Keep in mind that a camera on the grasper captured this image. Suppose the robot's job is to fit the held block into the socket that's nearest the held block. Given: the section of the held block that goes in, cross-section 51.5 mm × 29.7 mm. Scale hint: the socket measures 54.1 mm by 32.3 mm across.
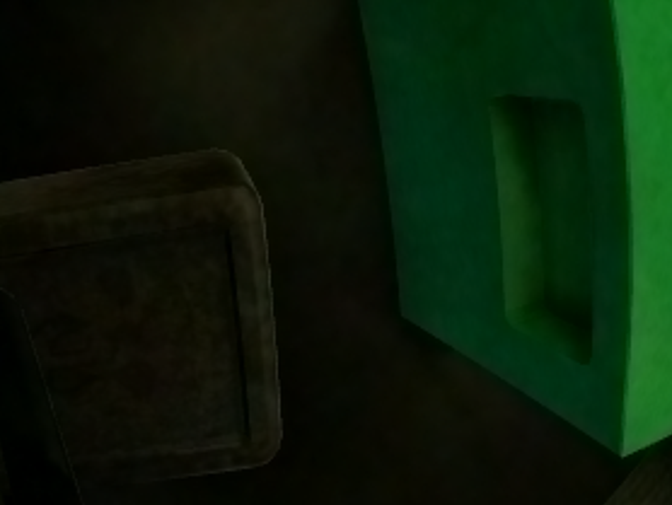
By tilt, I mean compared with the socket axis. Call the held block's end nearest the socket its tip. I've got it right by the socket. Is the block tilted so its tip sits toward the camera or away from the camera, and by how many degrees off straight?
Tip toward the camera, 10°
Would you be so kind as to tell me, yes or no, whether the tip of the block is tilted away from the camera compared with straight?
No
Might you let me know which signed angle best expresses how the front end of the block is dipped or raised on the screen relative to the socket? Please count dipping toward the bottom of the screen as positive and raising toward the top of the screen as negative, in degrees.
+6°
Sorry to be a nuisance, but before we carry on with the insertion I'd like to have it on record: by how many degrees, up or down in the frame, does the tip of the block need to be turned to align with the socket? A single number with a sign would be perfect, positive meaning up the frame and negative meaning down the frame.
+6°
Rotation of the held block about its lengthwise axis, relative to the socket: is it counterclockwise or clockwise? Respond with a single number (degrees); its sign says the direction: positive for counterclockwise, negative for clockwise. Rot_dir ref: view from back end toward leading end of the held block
-5
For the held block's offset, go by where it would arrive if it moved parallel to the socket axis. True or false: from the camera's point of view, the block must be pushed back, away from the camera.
True
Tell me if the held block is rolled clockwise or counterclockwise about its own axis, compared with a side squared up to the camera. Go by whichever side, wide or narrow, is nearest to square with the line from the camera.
Clockwise
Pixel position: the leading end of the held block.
[267, 300]
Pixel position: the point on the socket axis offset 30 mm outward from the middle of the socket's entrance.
[427, 256]
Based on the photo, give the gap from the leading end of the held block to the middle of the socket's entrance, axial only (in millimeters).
66.4 mm
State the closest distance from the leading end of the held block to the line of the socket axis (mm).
5.8 mm
